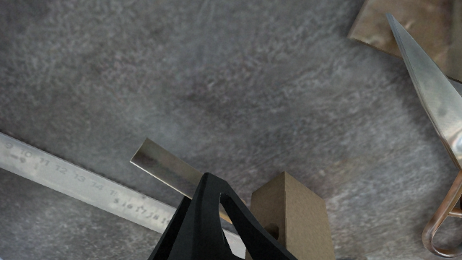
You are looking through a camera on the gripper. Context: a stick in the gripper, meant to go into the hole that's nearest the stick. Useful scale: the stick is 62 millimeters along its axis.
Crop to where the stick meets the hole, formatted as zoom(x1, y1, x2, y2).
zoom(120, 80, 300, 260)
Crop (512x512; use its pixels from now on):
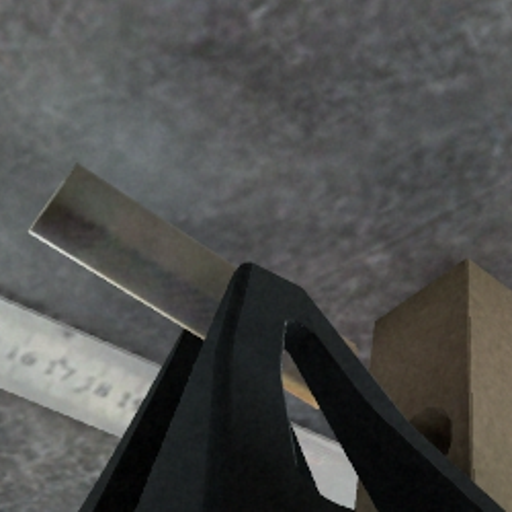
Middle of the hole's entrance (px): [420, 448]
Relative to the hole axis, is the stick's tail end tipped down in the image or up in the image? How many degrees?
0.7° down
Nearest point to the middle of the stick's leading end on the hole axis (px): [347, 402]
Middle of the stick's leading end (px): [335, 375]
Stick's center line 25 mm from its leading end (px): [229, 309]
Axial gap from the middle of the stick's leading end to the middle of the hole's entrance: 18 mm
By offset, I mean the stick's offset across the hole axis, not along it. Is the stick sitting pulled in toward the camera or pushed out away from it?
Pushed out away from the camera, 9 mm.
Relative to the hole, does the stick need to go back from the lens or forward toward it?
Forward toward the lens, 9 mm.
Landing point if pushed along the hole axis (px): [404, 420]
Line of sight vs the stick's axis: 63.3°
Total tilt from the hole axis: 0.7°
